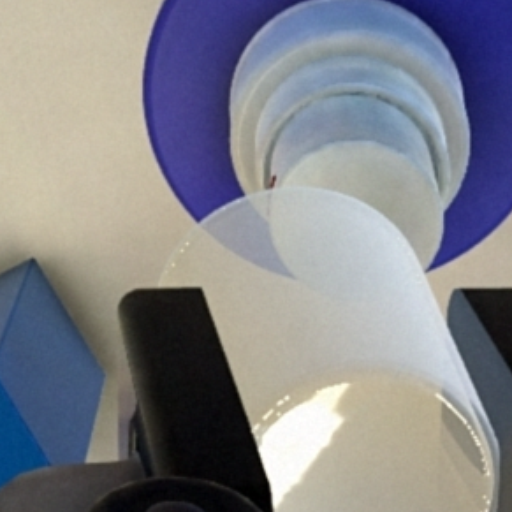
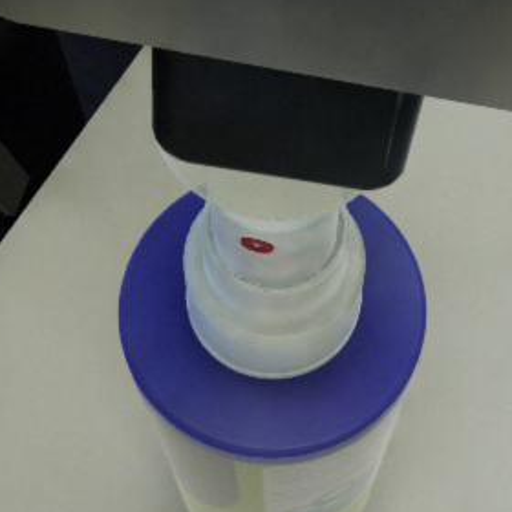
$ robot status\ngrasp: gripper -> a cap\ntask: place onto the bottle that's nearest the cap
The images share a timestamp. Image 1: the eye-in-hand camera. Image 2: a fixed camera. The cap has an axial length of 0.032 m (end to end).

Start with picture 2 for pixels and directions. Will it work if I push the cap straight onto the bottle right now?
Not yet. Swing the cap's rear end 6.2 deg left and 9.8 deg toward the camera, pivoting on its leading end. Move the cap 6.3 mm away from the camera. Then slide it straight on.
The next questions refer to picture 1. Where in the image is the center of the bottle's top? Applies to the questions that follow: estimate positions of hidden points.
(355, 223)
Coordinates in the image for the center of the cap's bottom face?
(289, 312)
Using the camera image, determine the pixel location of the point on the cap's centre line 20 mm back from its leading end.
(332, 421)
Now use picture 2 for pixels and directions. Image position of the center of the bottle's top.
(274, 170)
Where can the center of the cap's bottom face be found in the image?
(272, 124)
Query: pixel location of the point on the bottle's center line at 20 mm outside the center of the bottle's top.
(274, 93)
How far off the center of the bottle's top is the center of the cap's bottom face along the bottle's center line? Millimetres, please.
24.7 mm
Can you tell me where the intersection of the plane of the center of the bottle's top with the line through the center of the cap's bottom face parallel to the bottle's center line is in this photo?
(272, 215)
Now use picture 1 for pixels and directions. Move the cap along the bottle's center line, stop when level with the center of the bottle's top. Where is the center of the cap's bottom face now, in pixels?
(292, 226)
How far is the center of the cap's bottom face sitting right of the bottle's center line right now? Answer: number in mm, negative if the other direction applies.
-6.2
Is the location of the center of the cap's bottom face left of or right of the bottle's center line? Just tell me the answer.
Left
